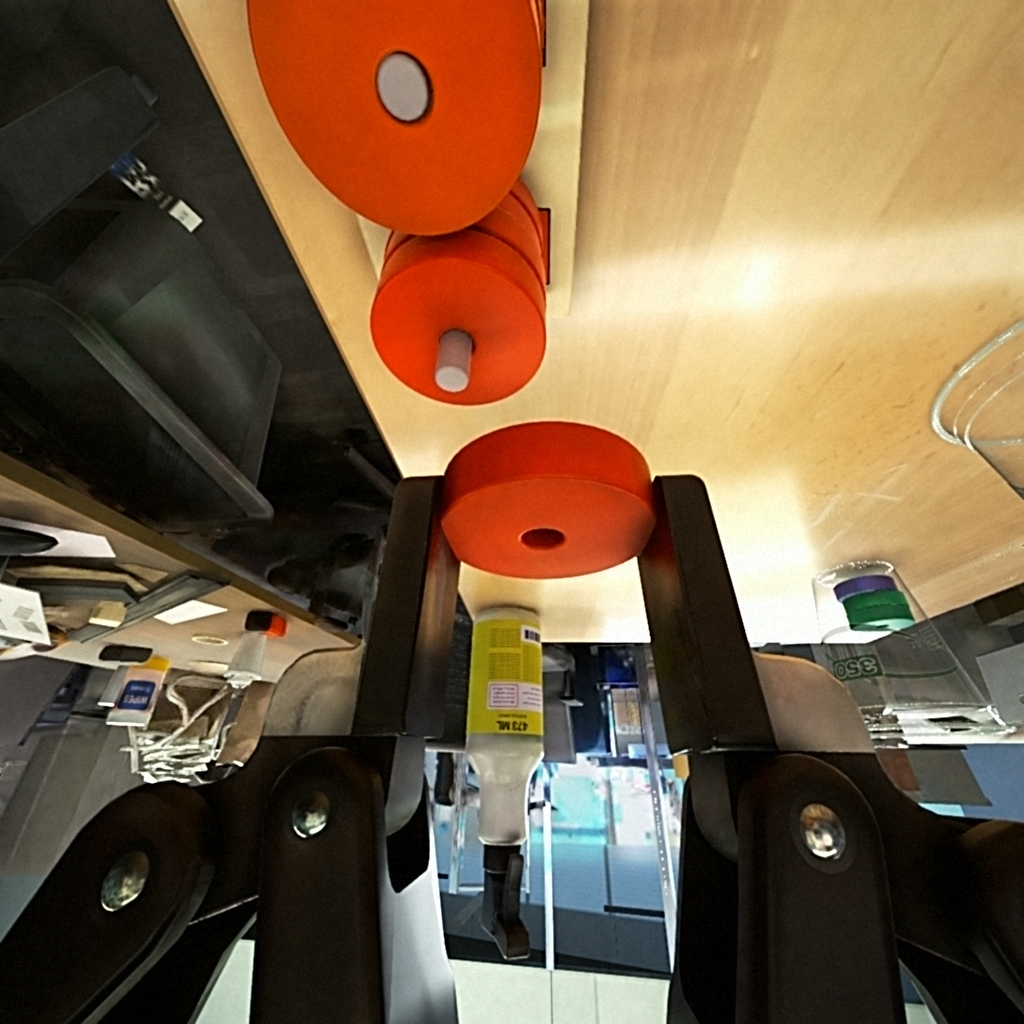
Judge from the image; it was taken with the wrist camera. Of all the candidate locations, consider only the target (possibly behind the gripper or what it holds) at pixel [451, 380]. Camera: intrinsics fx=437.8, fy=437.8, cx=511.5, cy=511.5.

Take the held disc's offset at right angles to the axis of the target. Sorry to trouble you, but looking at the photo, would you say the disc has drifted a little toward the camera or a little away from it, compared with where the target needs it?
away
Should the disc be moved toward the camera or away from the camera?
toward the camera
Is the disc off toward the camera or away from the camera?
away from the camera
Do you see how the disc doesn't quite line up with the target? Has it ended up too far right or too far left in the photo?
It's ended up too far right.
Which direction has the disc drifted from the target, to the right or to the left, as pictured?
It has drifted to the right.
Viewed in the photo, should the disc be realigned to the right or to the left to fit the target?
Left
